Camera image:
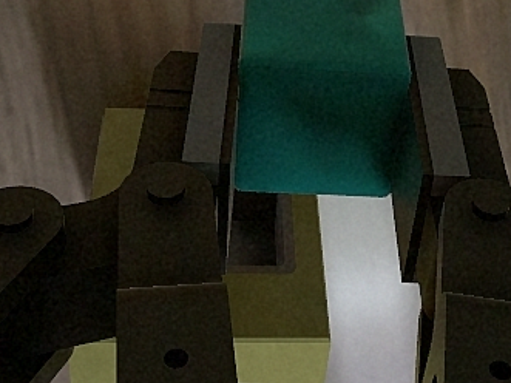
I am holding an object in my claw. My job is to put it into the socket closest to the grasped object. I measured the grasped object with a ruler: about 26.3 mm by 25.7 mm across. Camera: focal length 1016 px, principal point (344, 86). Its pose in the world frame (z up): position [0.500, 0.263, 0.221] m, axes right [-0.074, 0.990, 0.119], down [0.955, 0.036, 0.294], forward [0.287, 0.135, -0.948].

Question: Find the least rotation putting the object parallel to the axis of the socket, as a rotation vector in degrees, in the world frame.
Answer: [0, 1, -1]
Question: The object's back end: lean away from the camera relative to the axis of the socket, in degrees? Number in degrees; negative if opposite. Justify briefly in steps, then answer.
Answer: If it were straight, the object would be seen about 49° from end-on
It's seen about 50° from end-on
Its back end leans 50 - 49 = 1° away from the camera, so its leading end points toward the camera
Answer: 1
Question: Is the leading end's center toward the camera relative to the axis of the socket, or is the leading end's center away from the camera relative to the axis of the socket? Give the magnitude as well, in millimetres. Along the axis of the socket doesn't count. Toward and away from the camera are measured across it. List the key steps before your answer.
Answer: Leading end at (311, 147), socket at (211, 212)
Gap along the axis ≈ 26.5 mm
Pushed straight in, it lands at (298, 251)
Its miss has a component of 31.9 px toward the camera
Scale that way ≈ 3.76 px/mm
Offset = 31.9 / 3.76 = 8.5 mm
Answer: toward, 8.5 mm
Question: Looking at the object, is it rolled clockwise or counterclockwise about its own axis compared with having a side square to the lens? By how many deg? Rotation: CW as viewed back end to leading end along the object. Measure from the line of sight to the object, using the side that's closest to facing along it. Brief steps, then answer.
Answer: Across its leading end, its midline runs from (236, 143) to (385, 151)
Square to the camera, that would run from (237, 139) to (386, 155)
So it's rolled about 4° counterclockwise
Answer: counterclockwise, 4°
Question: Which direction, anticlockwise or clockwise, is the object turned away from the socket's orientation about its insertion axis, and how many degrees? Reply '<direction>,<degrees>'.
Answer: clockwise,3
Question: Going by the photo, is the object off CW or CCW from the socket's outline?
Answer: It's off 3° CW.
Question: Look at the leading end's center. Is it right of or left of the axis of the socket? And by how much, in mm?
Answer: right, 17.5 mm
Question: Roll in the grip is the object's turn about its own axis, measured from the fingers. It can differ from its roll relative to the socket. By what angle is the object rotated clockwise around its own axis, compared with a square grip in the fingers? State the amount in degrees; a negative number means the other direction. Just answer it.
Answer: 0
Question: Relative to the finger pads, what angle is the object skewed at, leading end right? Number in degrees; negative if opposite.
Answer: 0
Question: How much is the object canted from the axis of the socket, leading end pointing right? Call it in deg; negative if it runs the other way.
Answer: 1
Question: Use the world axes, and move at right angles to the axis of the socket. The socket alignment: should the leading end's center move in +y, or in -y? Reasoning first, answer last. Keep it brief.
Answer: Move right ≈ -17.5 mm, along [0.03, 1.00, 0.07]
Move away from the camera ≈ 8.5 mm, along [-0.36, 0.08, -0.93]
y: -17.5 × 1.0 + 8.5 × 0.08 = -16.8 mm
Answer: -y
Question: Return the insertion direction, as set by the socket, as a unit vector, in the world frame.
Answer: [0.93, 0.00, -0.36]
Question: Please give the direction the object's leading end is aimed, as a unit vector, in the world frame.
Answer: [0.94, 0.01, -0.35]
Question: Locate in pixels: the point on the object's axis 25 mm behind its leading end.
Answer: (323, 29)
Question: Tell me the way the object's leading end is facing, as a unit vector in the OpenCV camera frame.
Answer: [-0.10, 0.79, 0.60]
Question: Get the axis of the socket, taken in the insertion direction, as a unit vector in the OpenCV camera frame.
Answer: [-0.11, 0.78, 0.61]
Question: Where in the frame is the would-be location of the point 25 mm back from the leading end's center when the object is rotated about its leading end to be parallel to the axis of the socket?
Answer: (326, 30)
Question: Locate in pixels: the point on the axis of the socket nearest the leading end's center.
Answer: (216, 108)
